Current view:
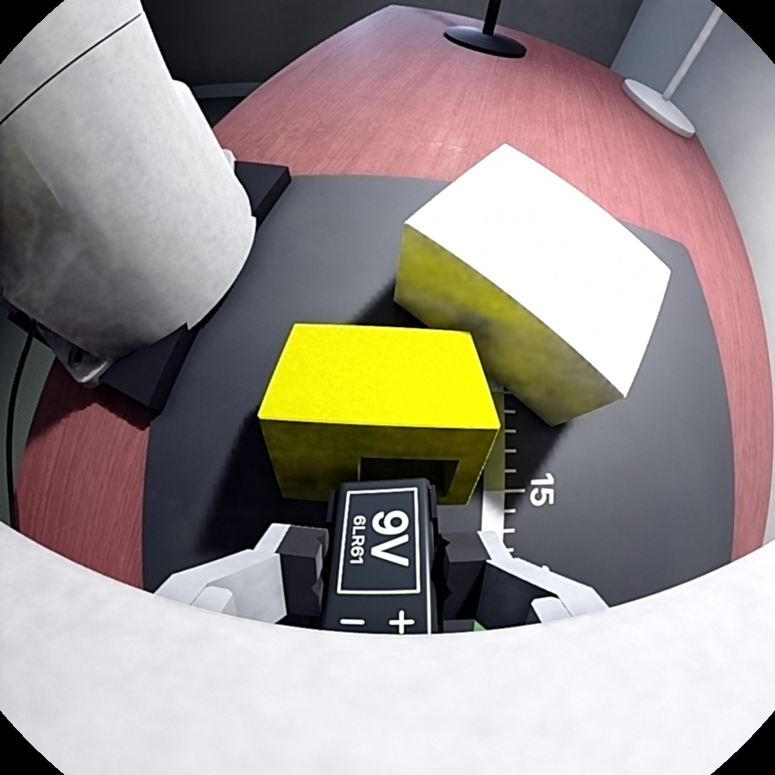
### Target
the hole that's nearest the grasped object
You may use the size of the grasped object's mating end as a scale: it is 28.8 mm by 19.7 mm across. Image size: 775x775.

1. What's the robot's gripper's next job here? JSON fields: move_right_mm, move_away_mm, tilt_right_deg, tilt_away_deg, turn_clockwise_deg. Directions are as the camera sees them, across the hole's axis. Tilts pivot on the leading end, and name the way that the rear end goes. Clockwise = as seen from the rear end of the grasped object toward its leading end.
{"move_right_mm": 5.7, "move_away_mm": 3.1, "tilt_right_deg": 1, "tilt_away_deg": 0, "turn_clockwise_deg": 11}
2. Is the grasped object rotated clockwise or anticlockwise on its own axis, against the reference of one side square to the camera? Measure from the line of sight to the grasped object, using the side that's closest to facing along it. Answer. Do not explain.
Anticlockwise
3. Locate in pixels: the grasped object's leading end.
(387, 493)
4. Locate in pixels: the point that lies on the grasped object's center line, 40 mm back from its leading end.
(383, 626)
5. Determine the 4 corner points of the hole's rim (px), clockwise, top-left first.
(357, 457), (459, 460), (446, 497), (358, 495)
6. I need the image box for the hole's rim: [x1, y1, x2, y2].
[357, 457, 459, 497]
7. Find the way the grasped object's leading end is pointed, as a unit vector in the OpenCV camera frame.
[0.02, -0.65, 0.76]
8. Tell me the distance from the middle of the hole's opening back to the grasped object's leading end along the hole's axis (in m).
0.0072 m
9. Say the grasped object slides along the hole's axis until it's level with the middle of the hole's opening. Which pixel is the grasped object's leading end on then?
(387, 474)
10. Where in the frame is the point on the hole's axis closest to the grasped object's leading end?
(406, 498)
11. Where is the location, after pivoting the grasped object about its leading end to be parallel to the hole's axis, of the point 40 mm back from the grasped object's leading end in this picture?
(386, 625)
